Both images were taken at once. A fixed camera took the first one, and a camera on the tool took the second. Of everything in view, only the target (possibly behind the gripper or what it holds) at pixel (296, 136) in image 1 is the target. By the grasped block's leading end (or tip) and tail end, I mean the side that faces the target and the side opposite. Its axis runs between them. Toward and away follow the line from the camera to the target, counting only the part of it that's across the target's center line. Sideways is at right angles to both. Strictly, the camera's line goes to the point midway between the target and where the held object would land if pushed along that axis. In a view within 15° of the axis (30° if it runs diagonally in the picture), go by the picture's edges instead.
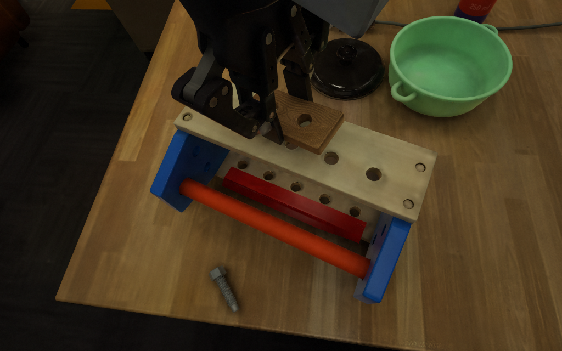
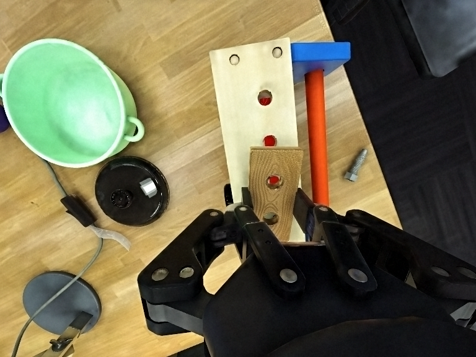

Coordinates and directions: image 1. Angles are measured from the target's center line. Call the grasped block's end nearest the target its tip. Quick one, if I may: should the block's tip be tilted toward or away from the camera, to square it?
Away
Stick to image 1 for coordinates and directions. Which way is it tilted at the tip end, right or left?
right
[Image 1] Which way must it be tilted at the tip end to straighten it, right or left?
left
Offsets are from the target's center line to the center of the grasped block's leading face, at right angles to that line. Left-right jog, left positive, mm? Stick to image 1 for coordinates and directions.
-4.9 mm
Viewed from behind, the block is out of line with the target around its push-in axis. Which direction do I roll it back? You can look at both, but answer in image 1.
Counterclockwise
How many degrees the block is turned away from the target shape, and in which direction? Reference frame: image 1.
9° clockwise
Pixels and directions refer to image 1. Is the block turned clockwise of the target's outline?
Yes.
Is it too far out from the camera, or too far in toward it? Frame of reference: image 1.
Too far out from the camera, 2.3 mm.
